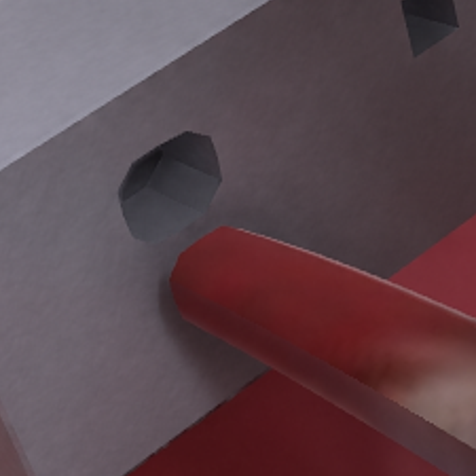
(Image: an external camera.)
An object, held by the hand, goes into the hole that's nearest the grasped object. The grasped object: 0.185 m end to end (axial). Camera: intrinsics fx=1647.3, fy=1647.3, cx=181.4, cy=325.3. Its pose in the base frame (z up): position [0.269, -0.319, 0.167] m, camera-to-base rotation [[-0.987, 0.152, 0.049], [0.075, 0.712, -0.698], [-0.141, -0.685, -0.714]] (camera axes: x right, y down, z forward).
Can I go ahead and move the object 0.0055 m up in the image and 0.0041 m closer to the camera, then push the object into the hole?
Yes. It's already straight, so go ahead.
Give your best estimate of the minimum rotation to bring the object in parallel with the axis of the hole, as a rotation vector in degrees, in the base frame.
[0, 0, 0]
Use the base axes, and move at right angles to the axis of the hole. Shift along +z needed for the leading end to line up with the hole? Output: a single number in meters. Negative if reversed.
0.0064
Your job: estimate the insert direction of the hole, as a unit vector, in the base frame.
[0.56, -0.80, -0.22]
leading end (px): (211, 272)
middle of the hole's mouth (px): (171, 187)
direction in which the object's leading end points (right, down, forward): [-0.58, -0.33, 0.75]
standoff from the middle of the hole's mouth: 0.0057 m
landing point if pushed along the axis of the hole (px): (176, 254)
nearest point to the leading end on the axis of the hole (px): (207, 204)
